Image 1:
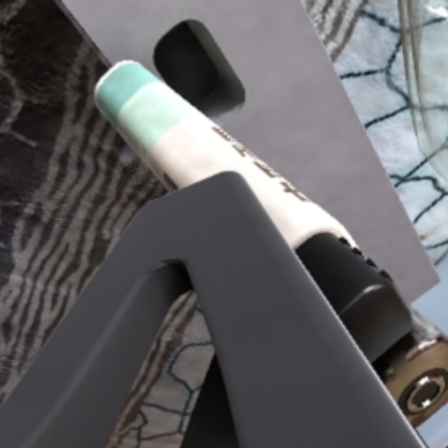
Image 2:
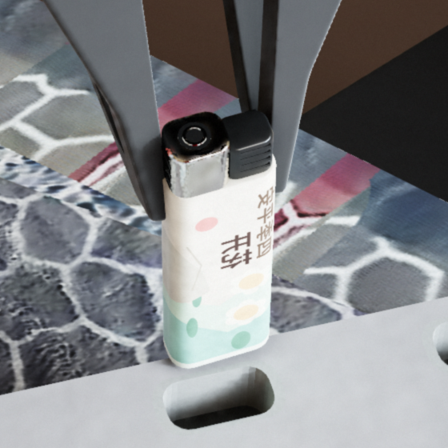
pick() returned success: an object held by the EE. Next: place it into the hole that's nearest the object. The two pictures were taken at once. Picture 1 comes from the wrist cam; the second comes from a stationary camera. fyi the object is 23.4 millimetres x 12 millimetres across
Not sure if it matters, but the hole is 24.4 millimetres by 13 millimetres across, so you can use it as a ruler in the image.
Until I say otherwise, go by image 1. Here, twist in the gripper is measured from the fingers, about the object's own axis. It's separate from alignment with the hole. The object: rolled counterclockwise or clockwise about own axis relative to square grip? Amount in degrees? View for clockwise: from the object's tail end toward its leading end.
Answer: counterclockwise, 3°
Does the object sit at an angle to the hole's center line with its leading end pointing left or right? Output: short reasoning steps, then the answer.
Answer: Leading end at (142, 112)
50 mm back along its center line: (260, 228)
If it were straight, that would be at (240, 227)
The difference has a component of 21.7 px right
At about 6.64 px/mm, that's 21.7 / 6.64 = 3.3 mm
Its tail end leans asin(3.3 / 50) = 4° that way, so its leading end points left
=> left
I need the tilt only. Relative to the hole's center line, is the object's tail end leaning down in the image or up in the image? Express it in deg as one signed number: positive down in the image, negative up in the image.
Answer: 1
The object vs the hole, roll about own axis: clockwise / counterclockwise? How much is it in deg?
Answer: counterclockwise, 3°
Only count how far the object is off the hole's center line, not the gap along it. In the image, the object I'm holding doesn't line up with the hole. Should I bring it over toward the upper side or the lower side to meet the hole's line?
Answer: upper
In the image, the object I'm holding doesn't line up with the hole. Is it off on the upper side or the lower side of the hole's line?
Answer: lower
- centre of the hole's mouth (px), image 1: (201, 78)
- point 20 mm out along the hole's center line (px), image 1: (239, 107)
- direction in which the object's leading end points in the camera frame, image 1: [-0.37, -0.52, 0.77]
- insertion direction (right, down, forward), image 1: [-0.31, -0.51, 0.80]
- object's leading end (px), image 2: (216, 338)
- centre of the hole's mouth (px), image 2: (218, 397)
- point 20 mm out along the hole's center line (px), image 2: (223, 346)
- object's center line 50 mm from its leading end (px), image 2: (217, 214)
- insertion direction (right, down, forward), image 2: [-0.02, 0.60, 0.80]
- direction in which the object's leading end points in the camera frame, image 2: [0.01, 0.55, 0.83]
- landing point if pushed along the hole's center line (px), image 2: (215, 343)
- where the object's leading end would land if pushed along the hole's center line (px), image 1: (139, 109)
